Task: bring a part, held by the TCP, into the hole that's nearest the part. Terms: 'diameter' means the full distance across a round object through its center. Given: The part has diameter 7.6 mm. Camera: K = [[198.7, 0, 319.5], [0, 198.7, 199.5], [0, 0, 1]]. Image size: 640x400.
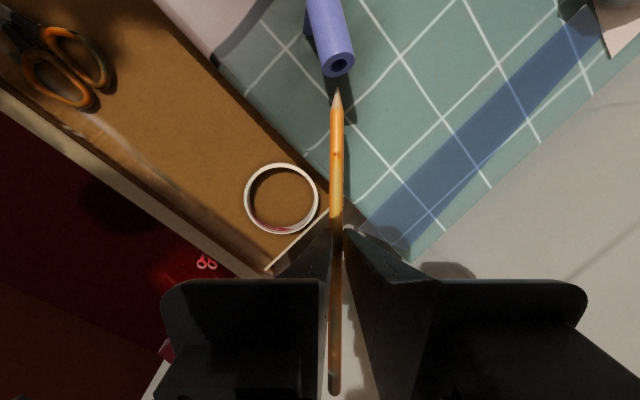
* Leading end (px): (337, 86)
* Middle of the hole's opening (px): (338, 65)
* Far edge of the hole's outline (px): (339, 71)
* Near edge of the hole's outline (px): (337, 60)
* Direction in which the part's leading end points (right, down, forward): [0.01, -1.00, -0.01]
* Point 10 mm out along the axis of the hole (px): (343, 84)
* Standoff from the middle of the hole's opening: 7.0 mm
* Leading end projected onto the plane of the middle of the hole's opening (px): (334, 74)
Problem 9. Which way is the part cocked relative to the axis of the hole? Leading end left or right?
Right
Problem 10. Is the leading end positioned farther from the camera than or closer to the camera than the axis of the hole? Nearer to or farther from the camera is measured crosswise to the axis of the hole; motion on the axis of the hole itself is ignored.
Farther
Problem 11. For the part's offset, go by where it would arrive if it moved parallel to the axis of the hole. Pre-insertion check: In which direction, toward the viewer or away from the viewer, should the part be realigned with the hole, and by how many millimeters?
Toward the viewer, 5.1 mm
